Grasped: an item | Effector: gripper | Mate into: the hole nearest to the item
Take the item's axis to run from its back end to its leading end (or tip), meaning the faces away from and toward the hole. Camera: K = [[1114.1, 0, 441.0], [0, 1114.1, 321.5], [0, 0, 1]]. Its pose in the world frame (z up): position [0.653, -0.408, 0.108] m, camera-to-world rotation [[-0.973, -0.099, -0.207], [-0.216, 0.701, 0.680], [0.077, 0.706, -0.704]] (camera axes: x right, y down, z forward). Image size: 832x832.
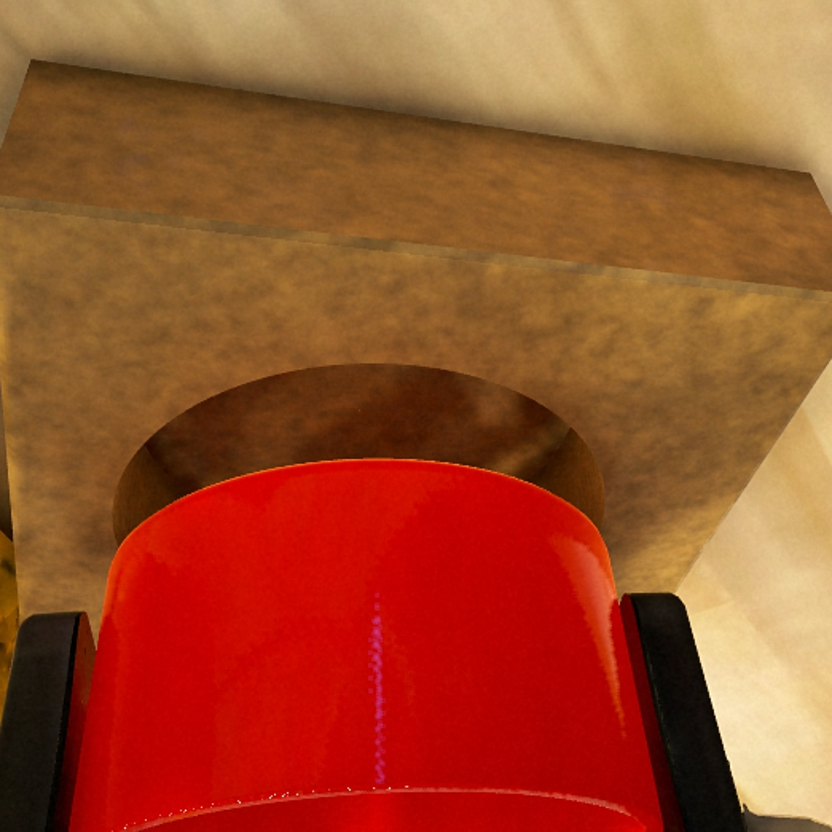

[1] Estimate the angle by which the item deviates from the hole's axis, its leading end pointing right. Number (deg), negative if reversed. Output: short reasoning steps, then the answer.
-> Leading end at [362, 571]
20 mm back along its center line: [366, 736]
If it were straight, that would be at [367, 726]
The difference has a component of 1.2 px left
At about 8.95 px/mm, that's 1.2 / 8.95 = 0.1 mm
Its back end leans asin(0.1 / 20) = 0° that way
=> 0

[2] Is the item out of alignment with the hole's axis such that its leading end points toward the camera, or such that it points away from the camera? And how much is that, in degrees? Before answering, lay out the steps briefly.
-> If it were straight, the item would be seen about 58° from end-on
It's seen about 66° from end-on
Its back end leans 66 - 58 = 8° away from the camera, so its leading end points toward the camera
=> 8° toward

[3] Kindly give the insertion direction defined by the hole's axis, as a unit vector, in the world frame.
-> [0.00, 0.00, -1.00]

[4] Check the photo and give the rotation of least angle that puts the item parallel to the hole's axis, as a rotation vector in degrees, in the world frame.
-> [9, 1, 0]

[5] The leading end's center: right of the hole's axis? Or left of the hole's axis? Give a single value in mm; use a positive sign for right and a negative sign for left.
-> -0.3

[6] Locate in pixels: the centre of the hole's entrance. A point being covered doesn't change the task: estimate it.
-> [363, 528]

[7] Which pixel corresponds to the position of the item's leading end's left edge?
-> [116, 581]

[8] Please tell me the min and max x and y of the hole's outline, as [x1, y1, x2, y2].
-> [112, 364, 604, 650]

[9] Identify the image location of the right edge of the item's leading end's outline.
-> [601, 560]

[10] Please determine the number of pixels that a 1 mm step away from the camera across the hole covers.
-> 4.5

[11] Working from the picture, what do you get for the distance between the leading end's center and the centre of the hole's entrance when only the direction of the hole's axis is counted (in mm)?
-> 6.3

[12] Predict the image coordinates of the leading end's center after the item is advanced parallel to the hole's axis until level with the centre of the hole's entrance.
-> [361, 528]

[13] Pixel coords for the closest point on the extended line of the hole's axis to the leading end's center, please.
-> [364, 571]

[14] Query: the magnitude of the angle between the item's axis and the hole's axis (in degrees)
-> 9
